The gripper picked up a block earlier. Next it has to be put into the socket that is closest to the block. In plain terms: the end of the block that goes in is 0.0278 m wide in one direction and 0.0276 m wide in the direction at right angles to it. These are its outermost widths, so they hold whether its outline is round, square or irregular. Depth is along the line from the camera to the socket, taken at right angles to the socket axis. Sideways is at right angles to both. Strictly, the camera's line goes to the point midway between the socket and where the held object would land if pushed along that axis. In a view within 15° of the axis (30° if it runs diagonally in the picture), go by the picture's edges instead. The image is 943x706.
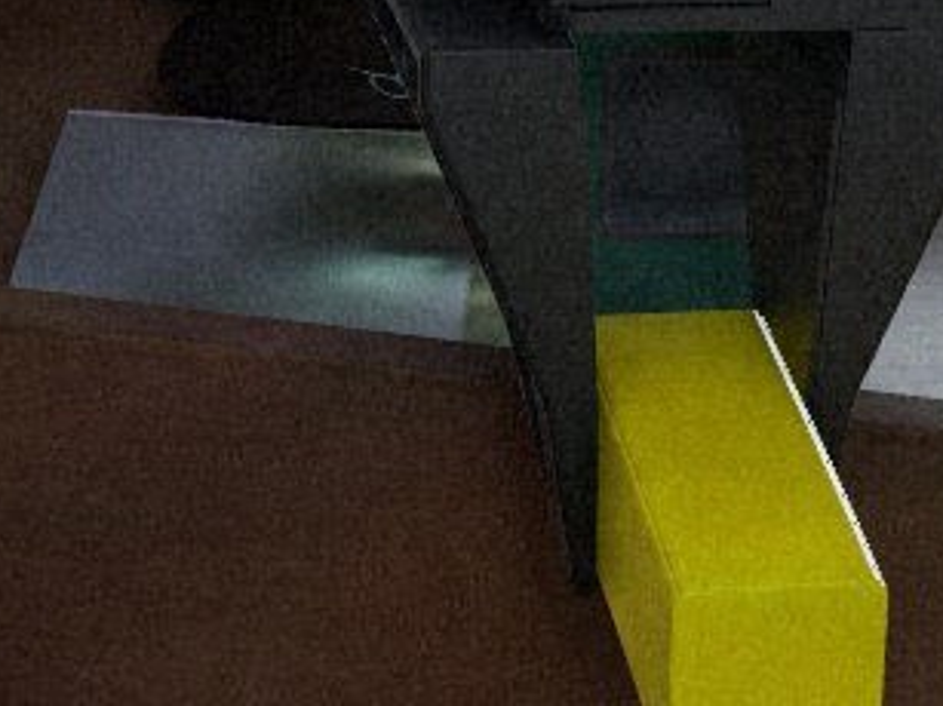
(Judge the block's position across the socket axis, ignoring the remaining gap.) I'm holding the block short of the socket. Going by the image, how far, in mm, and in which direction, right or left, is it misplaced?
18.9 mm, left

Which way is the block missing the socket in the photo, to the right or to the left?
It's missing it to the left.
